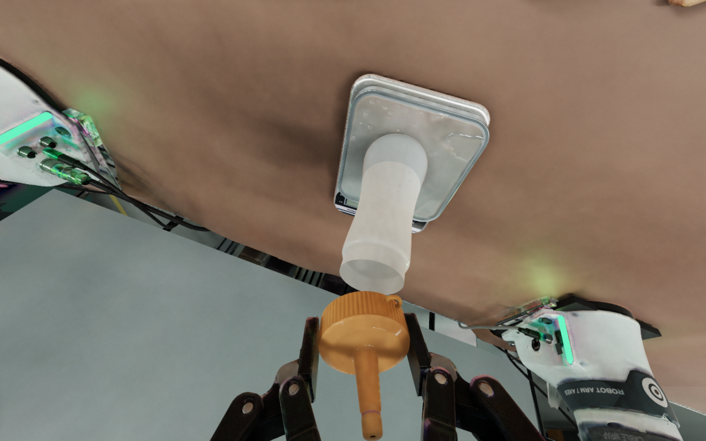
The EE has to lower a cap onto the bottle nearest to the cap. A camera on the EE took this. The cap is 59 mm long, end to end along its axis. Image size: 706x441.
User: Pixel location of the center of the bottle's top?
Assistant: [373, 263]

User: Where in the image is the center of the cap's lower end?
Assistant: [362, 322]

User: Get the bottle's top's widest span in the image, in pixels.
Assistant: 66

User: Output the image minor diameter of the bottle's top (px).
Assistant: 36

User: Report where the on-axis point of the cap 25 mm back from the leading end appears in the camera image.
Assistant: [365, 359]

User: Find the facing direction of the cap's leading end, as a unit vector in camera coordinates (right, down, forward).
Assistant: [-0.04, -0.46, 0.89]

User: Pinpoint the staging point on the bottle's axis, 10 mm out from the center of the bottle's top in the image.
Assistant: [371, 274]

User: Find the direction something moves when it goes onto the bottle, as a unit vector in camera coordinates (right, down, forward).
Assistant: [0.24, -0.72, 0.66]

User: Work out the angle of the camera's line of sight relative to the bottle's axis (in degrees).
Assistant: 57

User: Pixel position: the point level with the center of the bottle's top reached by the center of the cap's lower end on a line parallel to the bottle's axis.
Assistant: [375, 263]

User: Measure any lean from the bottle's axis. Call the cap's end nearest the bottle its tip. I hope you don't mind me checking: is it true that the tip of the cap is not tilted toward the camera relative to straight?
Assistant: Yes

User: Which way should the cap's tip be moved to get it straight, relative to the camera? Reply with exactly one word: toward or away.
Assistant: toward

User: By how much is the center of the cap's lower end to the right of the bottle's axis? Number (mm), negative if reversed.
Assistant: 1.0
